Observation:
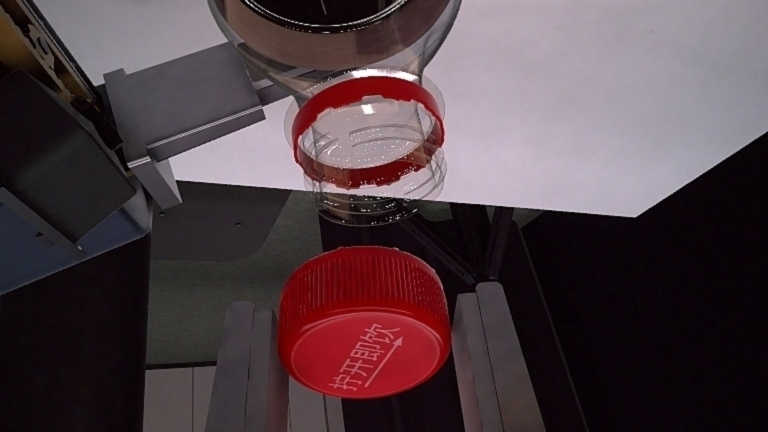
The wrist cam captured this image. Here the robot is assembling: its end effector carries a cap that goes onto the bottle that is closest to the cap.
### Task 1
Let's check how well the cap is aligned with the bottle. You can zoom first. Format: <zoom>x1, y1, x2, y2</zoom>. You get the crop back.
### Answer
<zoom>180, 112, 500, 432</zoom>
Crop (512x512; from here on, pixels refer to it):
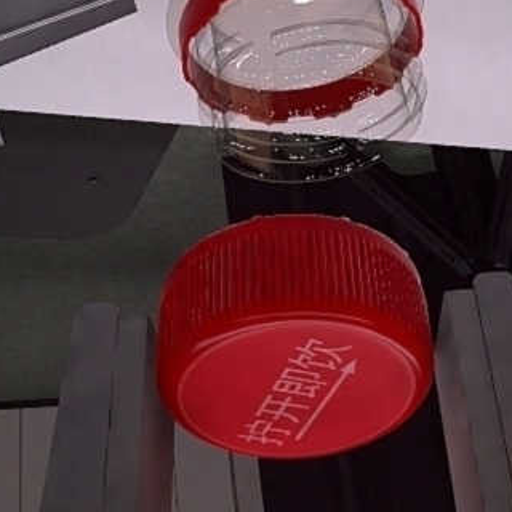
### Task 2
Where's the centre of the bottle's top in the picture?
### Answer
x=318, y=132
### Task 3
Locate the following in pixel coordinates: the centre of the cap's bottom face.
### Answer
x=292, y=300
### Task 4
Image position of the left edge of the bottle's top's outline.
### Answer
x=212, y=151
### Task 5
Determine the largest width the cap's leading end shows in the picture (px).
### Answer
258 px
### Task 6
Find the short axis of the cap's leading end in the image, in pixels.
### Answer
163 px
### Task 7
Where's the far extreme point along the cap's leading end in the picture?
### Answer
x=304, y=373
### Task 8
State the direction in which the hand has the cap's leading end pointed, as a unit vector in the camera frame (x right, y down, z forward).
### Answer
[-0.07, -0.68, 0.73]
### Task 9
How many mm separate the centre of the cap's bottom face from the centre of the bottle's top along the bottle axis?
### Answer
17.2 mm
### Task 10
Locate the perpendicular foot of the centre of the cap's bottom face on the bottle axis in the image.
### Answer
x=344, y=267
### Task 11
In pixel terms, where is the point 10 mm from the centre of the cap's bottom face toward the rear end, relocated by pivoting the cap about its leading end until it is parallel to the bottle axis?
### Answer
x=305, y=386
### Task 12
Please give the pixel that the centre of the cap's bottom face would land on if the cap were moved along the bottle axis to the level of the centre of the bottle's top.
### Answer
x=272, y=171
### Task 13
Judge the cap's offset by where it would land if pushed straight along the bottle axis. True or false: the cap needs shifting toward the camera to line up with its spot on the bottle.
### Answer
True
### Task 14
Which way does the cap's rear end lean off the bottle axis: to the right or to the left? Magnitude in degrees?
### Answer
left, 4°
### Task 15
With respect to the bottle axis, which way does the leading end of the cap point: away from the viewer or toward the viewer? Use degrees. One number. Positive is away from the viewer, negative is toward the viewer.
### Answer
19
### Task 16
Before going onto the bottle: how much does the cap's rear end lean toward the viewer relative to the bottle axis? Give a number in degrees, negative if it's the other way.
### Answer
19
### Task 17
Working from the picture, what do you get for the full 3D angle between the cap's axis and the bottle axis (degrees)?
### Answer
19°
